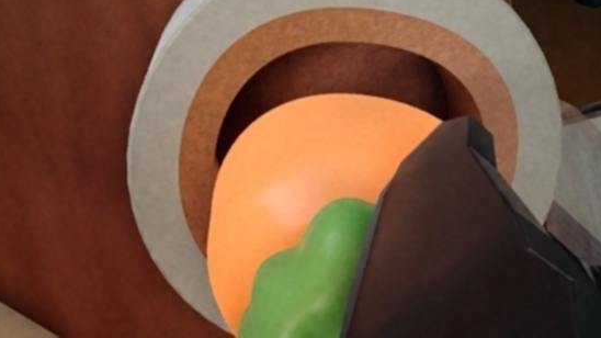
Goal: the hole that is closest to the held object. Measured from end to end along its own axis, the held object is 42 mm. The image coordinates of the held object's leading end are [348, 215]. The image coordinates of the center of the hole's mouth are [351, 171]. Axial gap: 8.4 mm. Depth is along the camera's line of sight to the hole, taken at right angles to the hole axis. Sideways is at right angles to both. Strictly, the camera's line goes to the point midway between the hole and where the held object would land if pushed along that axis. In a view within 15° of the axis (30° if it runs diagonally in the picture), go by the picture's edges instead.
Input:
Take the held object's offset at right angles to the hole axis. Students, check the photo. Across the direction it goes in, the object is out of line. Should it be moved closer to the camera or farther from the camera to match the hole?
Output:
Closer

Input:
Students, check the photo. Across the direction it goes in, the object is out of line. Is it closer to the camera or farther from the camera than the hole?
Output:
Farther

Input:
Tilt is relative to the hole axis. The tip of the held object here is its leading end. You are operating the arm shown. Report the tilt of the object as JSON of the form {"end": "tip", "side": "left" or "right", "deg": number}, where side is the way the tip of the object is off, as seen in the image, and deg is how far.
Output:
{"end": "tip", "side": "right", "deg": 5}
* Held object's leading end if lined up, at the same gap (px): [362, 192]
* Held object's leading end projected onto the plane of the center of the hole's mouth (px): [339, 193]
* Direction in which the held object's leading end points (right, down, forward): [-0.02, -0.32, 0.95]
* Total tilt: 6°
